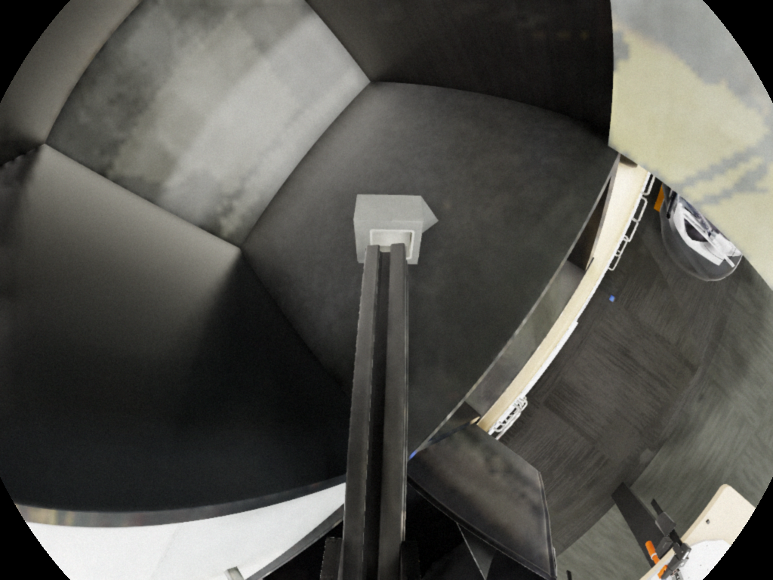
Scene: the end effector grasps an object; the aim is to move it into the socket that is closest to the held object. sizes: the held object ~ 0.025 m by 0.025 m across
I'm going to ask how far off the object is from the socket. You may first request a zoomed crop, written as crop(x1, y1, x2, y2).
crop(280, 170, 520, 410)
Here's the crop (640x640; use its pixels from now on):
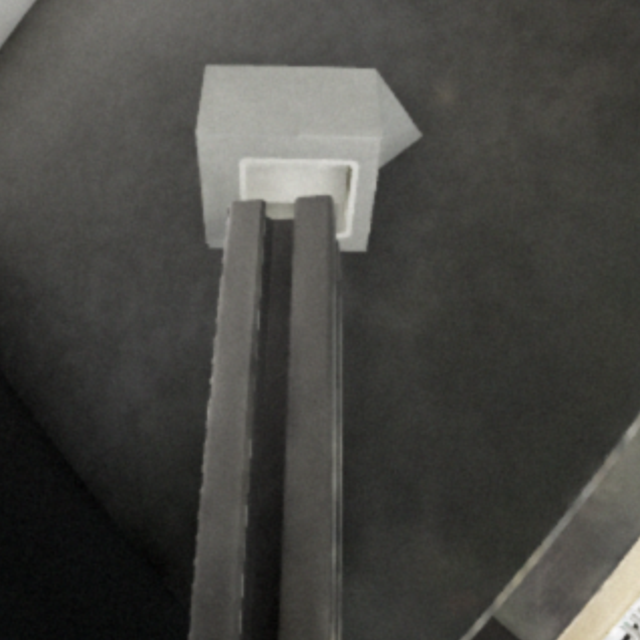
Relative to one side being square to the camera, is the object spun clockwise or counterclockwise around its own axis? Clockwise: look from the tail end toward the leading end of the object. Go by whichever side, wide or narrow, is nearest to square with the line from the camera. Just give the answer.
Counterclockwise
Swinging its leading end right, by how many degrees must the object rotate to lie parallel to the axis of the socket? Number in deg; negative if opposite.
-1
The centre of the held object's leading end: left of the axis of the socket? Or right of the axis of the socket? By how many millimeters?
2.8 mm left
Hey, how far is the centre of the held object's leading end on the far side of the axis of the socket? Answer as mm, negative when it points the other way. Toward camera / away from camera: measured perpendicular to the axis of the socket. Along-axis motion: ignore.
-17.6
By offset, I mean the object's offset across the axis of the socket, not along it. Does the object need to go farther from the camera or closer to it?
Farther from the camera, by 17.6 mm.
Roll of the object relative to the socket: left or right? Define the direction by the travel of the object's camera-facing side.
Left
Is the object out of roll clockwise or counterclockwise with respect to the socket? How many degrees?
8° counterclockwise
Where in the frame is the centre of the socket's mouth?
[297, 199]
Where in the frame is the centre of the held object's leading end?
[286, 232]
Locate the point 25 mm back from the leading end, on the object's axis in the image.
[283, 315]
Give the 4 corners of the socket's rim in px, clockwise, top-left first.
[245, 162], [352, 165], [345, 234], [247, 232]
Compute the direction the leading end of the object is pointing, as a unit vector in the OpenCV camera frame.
[0.03, -0.82, 0.57]
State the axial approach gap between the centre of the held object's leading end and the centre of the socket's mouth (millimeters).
27.4
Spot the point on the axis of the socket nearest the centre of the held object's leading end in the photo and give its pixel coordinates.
[296, 275]
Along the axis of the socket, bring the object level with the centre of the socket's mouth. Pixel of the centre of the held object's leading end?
[288, 155]
